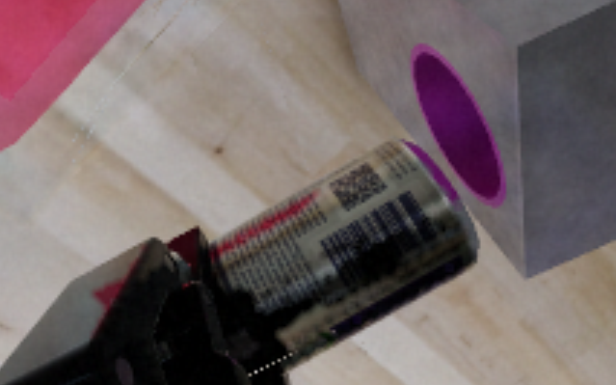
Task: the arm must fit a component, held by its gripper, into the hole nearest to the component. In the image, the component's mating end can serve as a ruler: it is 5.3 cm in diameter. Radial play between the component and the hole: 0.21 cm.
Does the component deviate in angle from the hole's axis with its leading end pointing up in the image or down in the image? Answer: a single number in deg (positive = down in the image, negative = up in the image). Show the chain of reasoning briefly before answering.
Leading end at (441, 195)
50 mm back along its center line: (317, 265)
If it were straight, that would be at (311, 253)
The difference has a component of 12.8 px down in the image
At about 2.85 px/mm, that's 12.8 / 2.85 = 4.5 mm
Its tail end leans asin(4.5 / 50) = 5° that way, so its leading end points up in the image
Answer: -5
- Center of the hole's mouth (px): (453, 126)
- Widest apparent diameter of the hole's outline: 162 px
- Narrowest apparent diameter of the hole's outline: 50 px
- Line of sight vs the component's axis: 78 degrees
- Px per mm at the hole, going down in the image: 2.8
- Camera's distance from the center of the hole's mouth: 20.9 cm
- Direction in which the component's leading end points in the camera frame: [0.86, -0.50, -0.05]
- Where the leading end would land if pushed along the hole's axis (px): (481, 177)
